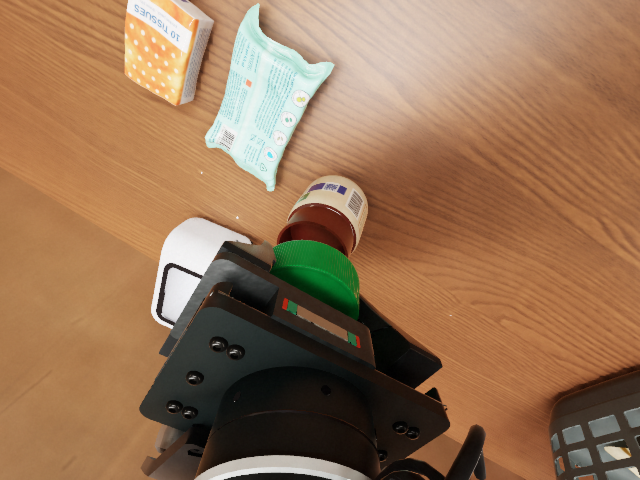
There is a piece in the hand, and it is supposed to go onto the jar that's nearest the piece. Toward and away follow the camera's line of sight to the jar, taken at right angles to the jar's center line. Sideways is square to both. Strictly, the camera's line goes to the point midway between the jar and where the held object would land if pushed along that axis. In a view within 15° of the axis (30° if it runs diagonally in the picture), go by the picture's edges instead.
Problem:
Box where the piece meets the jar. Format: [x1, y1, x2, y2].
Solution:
[210, 150, 410, 350]
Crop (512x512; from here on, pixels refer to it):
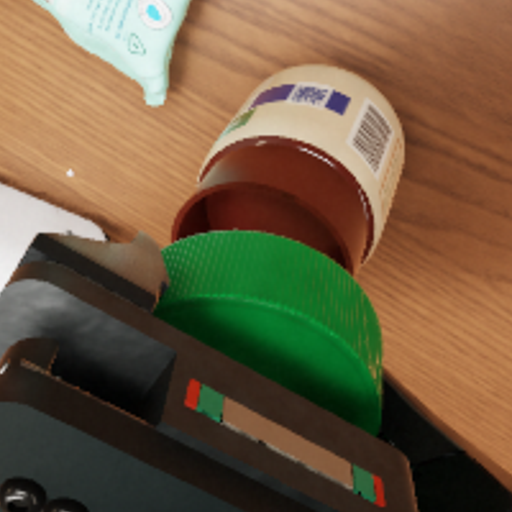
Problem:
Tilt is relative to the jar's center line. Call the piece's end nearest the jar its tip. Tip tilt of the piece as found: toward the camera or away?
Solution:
As found, the tip is tilted 7° away from the camera.
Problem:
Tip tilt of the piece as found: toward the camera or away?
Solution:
As found, the tip is tilted 7° away from the camera.
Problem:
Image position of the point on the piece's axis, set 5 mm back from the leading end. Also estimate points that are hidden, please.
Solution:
[245, 354]
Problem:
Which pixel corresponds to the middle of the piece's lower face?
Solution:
[248, 341]
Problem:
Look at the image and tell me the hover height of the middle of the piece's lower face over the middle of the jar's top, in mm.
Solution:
40.1
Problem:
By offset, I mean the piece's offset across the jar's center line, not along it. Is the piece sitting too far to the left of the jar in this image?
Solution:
No
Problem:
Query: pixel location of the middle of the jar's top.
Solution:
[259, 264]
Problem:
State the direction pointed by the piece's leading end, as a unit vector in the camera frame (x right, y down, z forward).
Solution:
[0.10, -0.54, 0.84]
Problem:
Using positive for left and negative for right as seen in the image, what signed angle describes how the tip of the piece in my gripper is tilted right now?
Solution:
9°
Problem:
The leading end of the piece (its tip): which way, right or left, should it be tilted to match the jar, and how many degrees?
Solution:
Right, 9°
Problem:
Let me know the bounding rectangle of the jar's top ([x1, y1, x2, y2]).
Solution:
[170, 182, 354, 335]
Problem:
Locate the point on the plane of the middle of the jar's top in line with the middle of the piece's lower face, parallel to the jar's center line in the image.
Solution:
[291, 248]
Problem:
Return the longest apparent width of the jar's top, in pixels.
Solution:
191
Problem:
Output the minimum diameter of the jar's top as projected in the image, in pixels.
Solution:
142
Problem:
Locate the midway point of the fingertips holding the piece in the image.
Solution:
[253, 311]
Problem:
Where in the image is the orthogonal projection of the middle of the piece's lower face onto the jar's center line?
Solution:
[213, 356]
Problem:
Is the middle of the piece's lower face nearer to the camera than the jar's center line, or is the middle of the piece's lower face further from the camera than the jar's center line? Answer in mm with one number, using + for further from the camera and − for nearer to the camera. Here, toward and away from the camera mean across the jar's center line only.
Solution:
-11.2
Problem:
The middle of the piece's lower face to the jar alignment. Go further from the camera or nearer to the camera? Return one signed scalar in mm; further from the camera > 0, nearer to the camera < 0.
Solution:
11.2
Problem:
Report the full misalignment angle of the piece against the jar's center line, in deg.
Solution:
11
